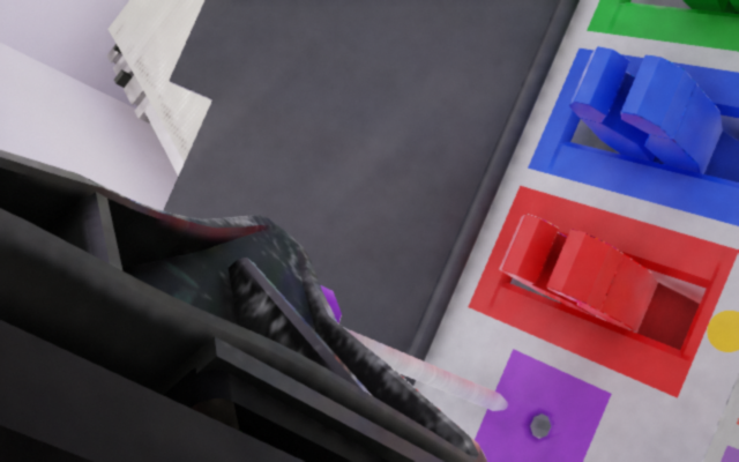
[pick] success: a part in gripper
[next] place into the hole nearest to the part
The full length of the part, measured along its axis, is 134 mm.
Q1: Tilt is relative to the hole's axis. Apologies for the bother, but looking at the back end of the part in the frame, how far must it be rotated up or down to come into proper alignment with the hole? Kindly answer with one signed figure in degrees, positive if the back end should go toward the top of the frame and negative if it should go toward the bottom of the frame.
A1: -4°
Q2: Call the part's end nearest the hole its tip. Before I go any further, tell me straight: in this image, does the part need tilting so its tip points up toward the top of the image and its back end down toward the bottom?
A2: Yes
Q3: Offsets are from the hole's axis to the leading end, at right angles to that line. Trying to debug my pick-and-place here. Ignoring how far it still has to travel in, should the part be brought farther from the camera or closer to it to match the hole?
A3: Closer
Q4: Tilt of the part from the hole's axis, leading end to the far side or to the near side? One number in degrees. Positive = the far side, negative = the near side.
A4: -9
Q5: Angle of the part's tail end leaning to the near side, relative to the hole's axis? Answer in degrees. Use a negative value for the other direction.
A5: -9
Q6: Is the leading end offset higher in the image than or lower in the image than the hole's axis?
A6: higher
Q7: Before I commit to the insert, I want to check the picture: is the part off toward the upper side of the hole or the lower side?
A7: It's off toward the upper side in the picture.
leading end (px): (504, 405)
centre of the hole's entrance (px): (536, 425)
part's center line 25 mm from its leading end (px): (445, 381)
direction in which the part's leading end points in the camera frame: [0.70, 0.37, 0.61]
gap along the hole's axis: 17 mm
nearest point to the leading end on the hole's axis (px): (507, 416)
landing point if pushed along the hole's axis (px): (533, 414)
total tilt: 9 degrees
